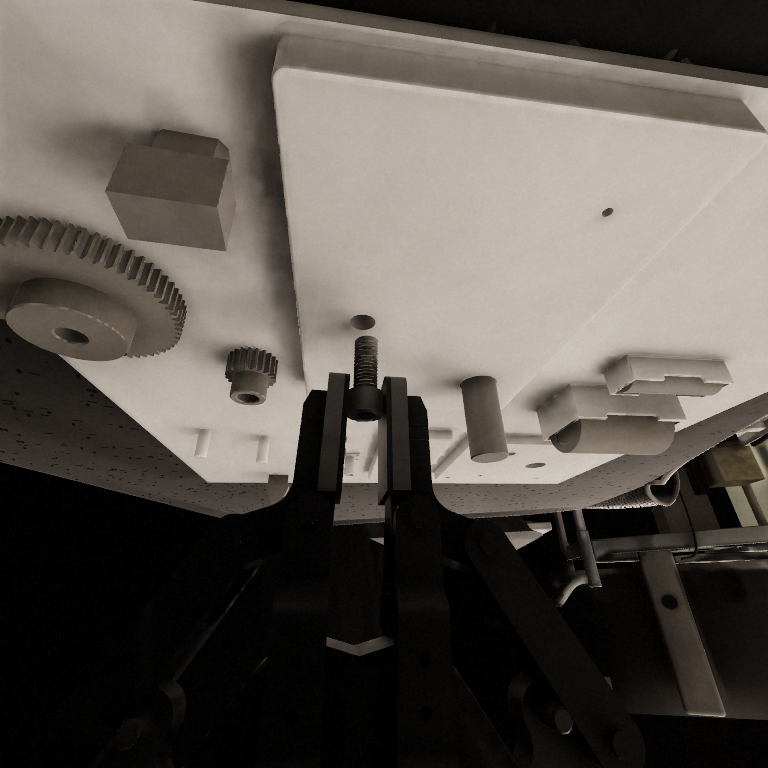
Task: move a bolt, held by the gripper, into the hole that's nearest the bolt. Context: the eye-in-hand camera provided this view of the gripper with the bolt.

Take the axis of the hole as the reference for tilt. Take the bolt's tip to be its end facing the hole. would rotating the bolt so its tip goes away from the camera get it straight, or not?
yes
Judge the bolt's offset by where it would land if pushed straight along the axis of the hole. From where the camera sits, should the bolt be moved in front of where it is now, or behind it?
in front
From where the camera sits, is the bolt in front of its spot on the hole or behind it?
behind
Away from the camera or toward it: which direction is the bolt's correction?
Toward the camera.
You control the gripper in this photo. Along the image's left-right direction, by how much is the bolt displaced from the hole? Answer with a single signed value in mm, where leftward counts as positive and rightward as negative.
-1.4 mm
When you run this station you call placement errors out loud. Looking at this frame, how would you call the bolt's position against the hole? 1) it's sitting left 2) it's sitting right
2
